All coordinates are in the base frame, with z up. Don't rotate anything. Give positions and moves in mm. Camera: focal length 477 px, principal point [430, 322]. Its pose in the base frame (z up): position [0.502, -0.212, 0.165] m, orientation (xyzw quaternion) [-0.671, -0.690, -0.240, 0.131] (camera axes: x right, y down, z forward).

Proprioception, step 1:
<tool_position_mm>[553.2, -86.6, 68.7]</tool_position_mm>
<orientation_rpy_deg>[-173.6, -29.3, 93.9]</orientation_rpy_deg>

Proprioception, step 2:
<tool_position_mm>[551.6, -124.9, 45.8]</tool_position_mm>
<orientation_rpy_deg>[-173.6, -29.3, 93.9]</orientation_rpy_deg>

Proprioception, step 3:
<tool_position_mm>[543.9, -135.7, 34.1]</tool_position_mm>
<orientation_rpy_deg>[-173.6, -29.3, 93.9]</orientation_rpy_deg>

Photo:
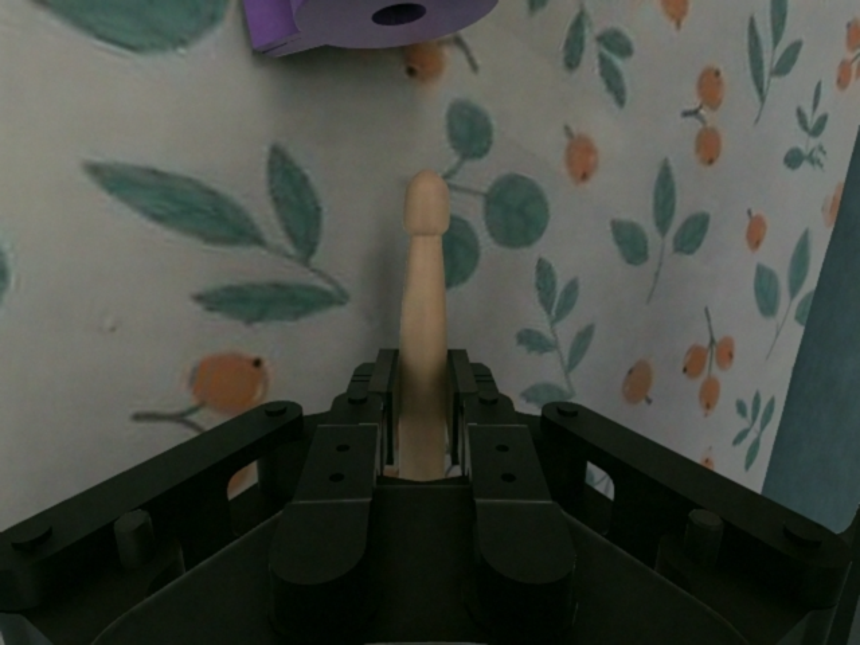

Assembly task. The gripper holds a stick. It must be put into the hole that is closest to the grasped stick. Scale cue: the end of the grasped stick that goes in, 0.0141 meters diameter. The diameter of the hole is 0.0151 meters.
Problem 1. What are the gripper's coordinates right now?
[543.9, -135.7, 34.1]
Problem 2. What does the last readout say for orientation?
[-173.6, -29.3, 93.9]
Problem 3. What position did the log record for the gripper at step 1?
[553.2, -86.6, 68.7]
